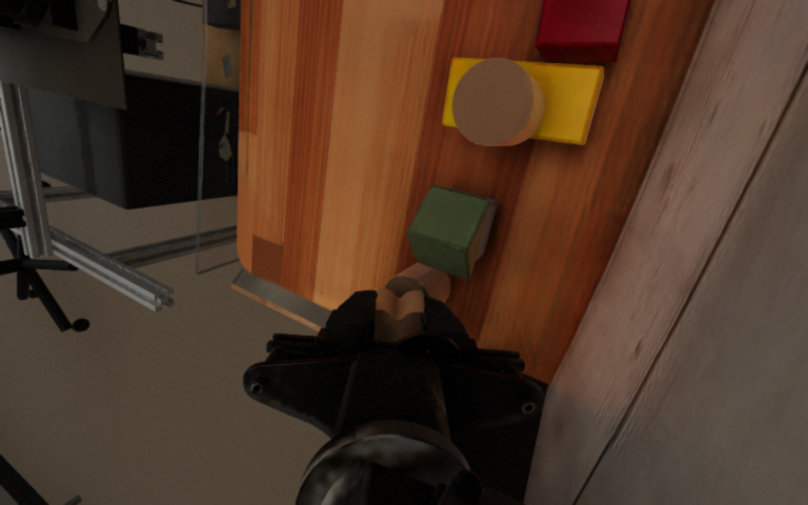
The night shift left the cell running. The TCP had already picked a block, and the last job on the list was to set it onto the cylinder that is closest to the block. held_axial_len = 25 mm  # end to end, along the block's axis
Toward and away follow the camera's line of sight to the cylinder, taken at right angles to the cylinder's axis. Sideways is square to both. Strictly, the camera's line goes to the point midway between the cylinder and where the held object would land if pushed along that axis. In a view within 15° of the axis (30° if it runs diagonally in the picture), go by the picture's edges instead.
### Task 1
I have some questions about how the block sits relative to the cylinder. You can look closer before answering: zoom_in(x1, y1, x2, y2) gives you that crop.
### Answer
zoom_in(330, 240, 440, 350)
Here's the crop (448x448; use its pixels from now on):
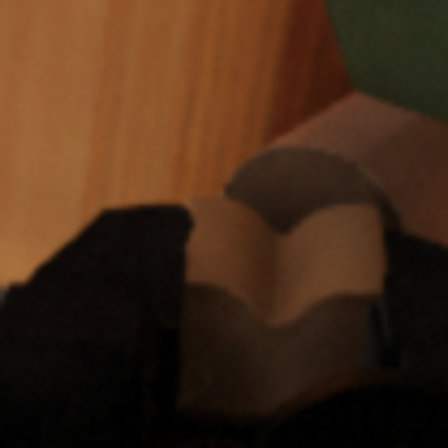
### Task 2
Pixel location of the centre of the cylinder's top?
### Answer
(309, 249)
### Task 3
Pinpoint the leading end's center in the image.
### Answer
(277, 288)
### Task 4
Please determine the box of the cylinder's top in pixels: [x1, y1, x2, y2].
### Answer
[213, 144, 412, 351]
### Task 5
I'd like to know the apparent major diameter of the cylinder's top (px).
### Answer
222 px
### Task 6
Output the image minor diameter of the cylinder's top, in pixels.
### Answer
183 px
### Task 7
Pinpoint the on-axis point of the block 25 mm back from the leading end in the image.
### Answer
(273, 385)
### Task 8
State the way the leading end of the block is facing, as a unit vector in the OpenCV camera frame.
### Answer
[0.00, -0.29, 0.96]
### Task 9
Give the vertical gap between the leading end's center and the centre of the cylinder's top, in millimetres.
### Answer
8 mm
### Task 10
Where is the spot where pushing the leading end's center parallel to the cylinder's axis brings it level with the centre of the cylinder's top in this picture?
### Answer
(304, 266)
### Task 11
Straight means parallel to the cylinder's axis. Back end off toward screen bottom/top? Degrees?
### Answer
Toward screen bottom, 19°
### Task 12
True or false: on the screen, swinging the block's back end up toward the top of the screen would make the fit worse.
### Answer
False
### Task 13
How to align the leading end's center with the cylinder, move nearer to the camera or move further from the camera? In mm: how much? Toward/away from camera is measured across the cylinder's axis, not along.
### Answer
Nearer, 2 mm
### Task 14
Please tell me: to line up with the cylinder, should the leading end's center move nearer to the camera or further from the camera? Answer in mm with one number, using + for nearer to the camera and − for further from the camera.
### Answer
2
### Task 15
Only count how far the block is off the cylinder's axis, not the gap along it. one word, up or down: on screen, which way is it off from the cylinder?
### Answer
down
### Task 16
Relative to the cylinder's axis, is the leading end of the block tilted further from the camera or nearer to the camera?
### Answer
Further
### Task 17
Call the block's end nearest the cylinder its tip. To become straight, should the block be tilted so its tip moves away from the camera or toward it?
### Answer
It should be tilted so its tip moves toward the camera.
